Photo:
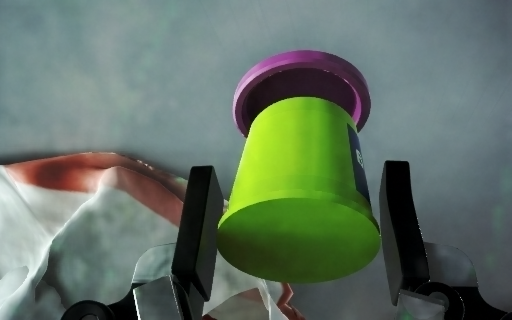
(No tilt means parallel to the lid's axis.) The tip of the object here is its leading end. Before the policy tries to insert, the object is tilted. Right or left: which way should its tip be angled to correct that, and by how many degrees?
Left, 2 degrees
